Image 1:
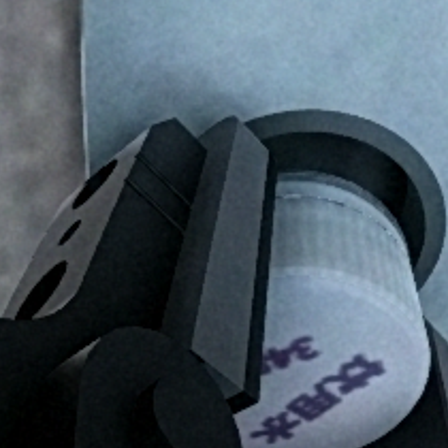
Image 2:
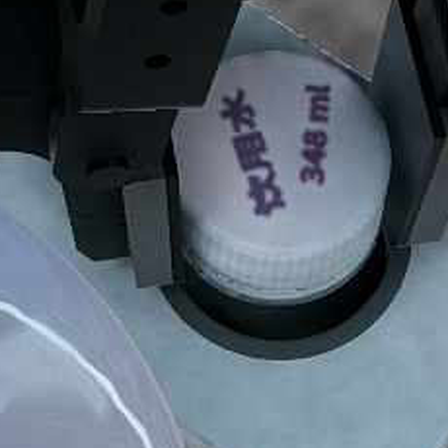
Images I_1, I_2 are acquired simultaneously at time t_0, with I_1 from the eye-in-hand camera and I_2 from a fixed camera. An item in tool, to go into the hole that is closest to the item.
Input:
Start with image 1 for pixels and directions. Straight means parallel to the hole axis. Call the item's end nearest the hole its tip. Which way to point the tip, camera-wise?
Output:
Toward the camera.
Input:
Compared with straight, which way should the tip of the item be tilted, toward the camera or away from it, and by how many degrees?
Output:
Toward the camera, 2.2°
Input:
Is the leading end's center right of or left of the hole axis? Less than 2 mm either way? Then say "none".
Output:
Left
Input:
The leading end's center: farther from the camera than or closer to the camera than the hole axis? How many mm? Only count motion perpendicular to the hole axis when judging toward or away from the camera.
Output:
2 mm farther
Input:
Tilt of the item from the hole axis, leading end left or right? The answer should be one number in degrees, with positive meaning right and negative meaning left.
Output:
2.5
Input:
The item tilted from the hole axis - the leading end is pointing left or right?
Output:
Right
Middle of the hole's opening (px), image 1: (303, 244)
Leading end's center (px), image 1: (289, 275)
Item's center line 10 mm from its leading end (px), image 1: (291, 327)
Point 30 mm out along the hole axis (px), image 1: (332, 425)
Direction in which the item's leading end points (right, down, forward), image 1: [-0.05, -0.54, 0.84]
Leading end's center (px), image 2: (275, 203)
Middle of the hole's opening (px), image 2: (280, 231)
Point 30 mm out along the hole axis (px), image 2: (284, 155)
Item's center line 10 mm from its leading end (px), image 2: (280, 177)
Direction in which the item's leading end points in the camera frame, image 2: [-0.14, 0.34, 0.93]
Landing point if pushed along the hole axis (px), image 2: (275, 212)
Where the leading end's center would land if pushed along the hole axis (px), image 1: (287, 257)
